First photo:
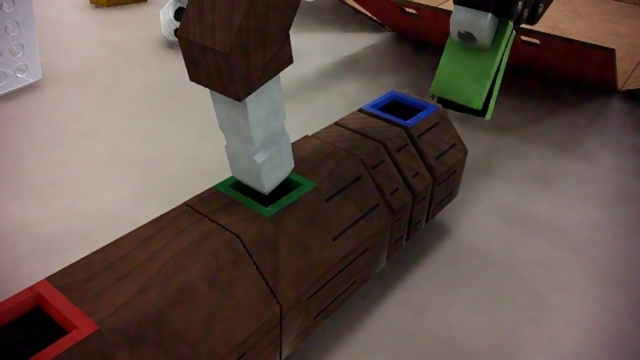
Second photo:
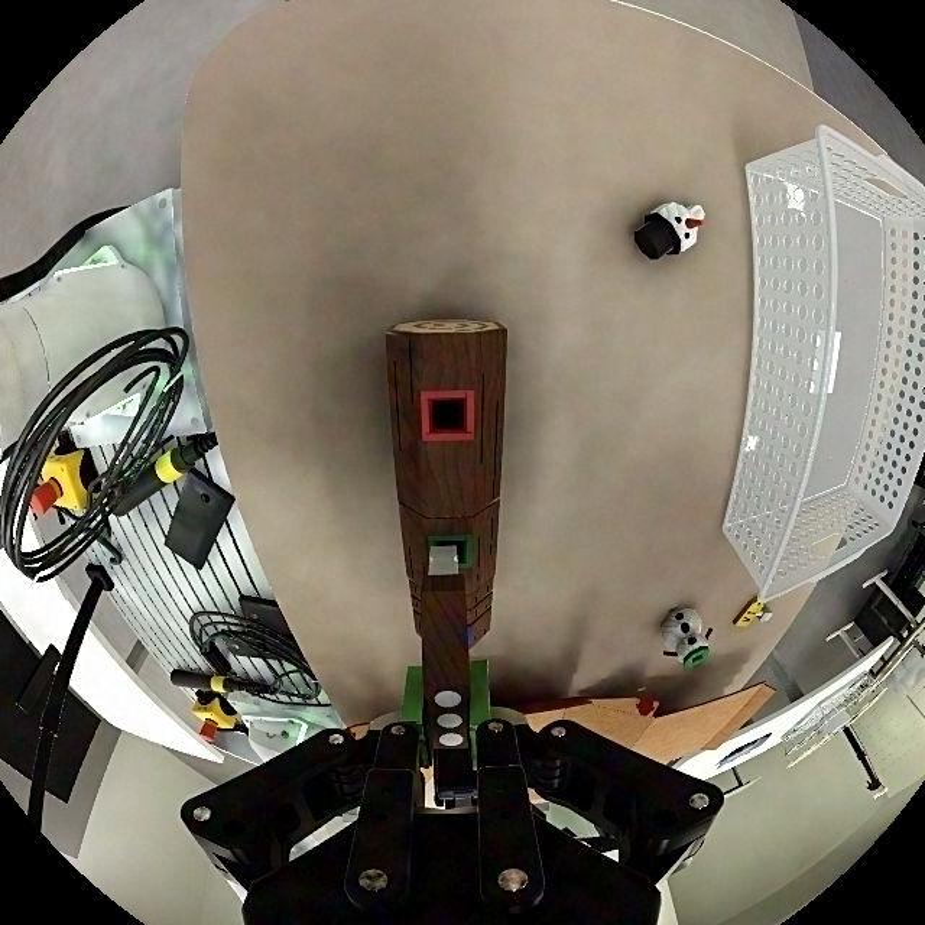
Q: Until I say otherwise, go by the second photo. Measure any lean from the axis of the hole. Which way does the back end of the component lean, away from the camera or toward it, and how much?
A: Toward the camera, 13.2 degrees.

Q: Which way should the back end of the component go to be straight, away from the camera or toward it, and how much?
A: Away from the camera, 13.2 degrees.

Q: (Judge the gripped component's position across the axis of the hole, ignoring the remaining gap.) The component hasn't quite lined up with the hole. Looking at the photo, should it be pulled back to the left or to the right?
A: It should be pulled back to the right.

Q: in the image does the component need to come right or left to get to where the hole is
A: right

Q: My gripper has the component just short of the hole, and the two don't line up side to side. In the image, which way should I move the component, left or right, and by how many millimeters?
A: Right, 3 mm

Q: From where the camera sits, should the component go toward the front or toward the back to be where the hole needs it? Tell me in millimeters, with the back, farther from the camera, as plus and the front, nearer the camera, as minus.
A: +4 mm
